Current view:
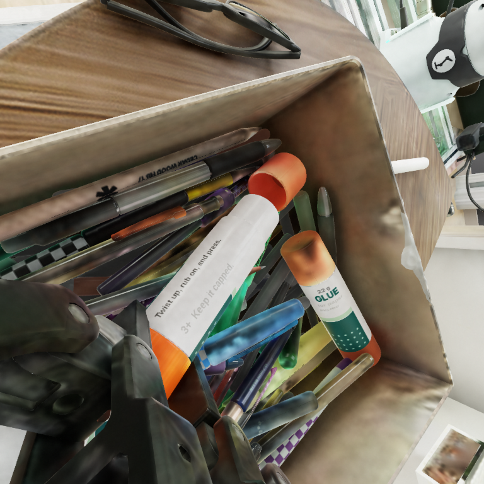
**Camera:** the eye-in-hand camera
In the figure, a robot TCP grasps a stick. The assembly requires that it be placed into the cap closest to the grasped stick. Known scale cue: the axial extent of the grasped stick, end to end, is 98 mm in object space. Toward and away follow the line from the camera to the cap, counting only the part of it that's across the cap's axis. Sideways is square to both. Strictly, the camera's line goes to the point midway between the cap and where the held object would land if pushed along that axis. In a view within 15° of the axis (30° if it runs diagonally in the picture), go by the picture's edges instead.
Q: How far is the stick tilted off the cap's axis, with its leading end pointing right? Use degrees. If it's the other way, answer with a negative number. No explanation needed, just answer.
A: -5
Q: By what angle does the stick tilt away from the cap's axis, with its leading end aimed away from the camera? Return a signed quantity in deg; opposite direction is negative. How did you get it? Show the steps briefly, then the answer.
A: Leading end at (259, 212)
50 mm back along its center line: (206, 283)
If it were straight, that would be at (199, 275)
The difference has a component of 1.4 px away from the camera
At about 0.97 px/mm, that's 1.4 / 0.97 = 1.4 mm
Its back end leans asin(1.4 / 50) = 2° that way, so its leading end points towards the camera
Answer: -2
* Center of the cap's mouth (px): (267, 192)
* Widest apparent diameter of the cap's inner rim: 43 px
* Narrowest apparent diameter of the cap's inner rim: 31 px
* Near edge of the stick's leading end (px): (269, 201)
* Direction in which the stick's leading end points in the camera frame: [0.49, -0.68, 0.54]
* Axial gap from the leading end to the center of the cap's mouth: 14.9 mm
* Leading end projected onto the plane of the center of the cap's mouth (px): (272, 197)
